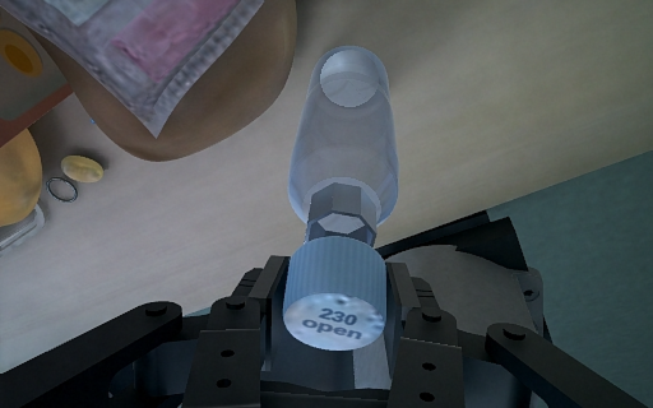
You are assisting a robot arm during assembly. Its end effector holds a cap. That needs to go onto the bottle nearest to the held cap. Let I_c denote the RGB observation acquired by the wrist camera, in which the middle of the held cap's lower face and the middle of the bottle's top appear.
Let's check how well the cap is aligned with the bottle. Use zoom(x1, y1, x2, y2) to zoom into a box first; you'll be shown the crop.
zoom(270, 150, 480, 360)
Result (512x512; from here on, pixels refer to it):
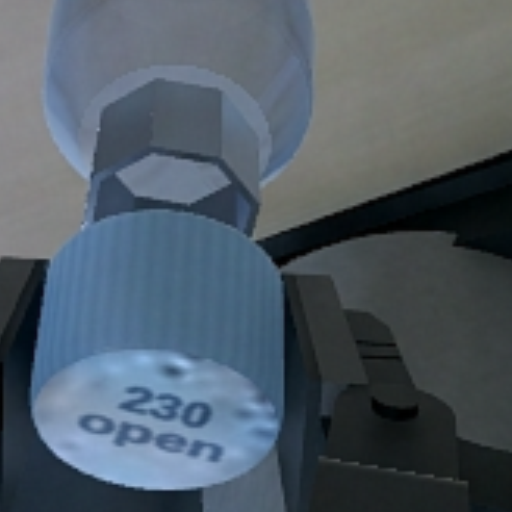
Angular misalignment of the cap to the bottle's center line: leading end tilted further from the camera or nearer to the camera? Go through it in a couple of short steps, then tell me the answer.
If it were straight, the cap would be seen about 44° from end-on
It's seen about 50° from end-on
Its rear end leans 50 - 44 = 6° further from the camera, so its leading end points nearer to the camera
Final answer: Nearer
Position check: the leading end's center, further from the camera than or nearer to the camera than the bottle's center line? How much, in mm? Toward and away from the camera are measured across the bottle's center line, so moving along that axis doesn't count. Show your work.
Leading end at (164, 290), bottle at (170, 218)
Gap along the axis ≈ 18.1 mm
Pushed straight on, it lands at (169, 208)
Its miss has a component of 9.7 px nearer to the camera
Scale that way ≈ 4.89 px/mm
Offset = 9.7 / 4.89 = 2.0 mm
Final answer: Nearer, 2.0 mm
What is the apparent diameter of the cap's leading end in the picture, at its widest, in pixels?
239 px
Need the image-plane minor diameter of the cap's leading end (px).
155 px
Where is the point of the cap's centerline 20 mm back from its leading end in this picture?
(155, 409)
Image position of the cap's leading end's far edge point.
(159, 362)
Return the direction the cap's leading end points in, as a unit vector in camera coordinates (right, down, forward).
[0.07, -0.66, 0.75]
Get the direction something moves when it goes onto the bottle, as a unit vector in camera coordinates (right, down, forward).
[0.06, -0.59, 0.81]
